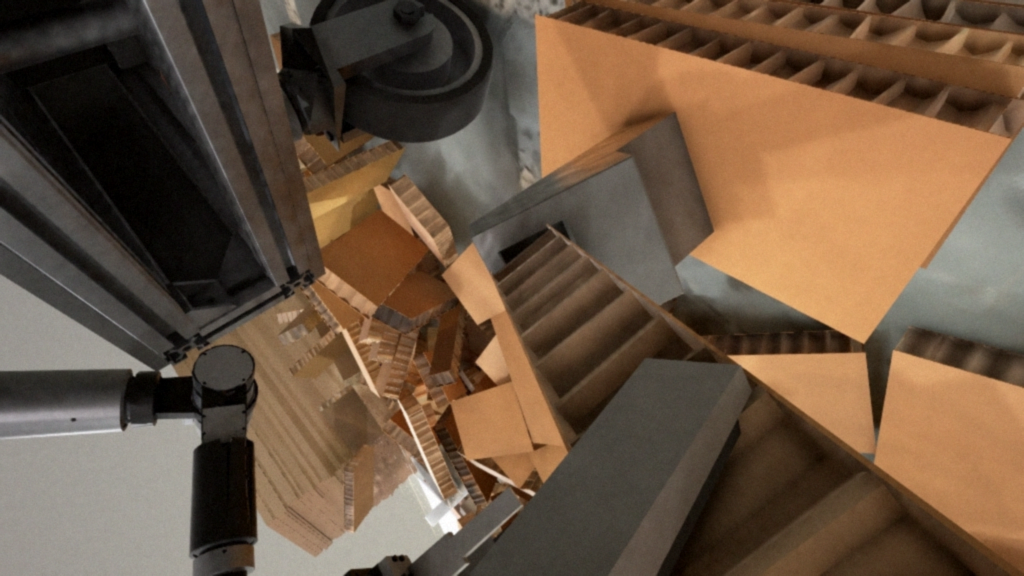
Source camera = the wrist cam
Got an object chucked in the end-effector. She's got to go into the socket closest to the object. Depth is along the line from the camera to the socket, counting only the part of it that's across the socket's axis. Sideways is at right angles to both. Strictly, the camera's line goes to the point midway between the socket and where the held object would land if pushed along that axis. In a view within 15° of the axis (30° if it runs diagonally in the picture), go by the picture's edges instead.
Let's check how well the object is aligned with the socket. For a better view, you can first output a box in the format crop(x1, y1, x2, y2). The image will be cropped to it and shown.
crop(400, 140, 660, 400)
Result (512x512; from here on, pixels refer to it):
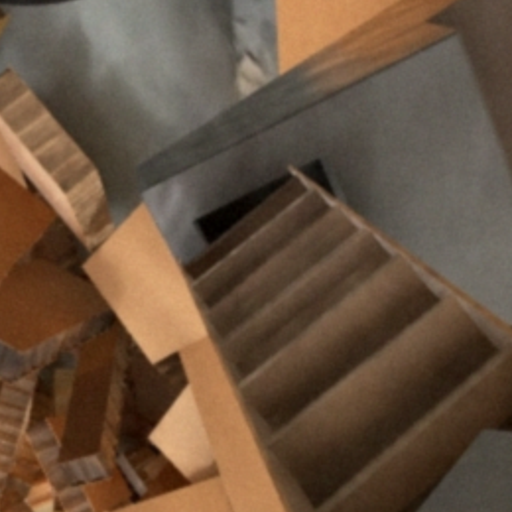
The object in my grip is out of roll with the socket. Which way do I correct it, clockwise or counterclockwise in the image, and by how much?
Clockwise, by 12°.
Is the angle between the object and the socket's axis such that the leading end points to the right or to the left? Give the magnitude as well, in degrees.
4° left
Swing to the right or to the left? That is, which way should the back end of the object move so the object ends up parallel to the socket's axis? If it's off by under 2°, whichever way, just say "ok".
left
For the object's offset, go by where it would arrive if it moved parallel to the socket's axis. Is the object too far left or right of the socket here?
left
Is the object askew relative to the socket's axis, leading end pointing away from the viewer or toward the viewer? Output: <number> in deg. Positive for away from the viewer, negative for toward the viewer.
1
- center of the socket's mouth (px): (289, 251)
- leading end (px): (276, 265)
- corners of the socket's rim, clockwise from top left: (192, 221), (325, 154), (381, 279), (254, 342)
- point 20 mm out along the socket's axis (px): (309, 287)
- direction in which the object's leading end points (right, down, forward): [-0.16, -0.29, 0.94]
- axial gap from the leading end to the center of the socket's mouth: 4.8 mm
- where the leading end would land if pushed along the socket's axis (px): (272, 257)
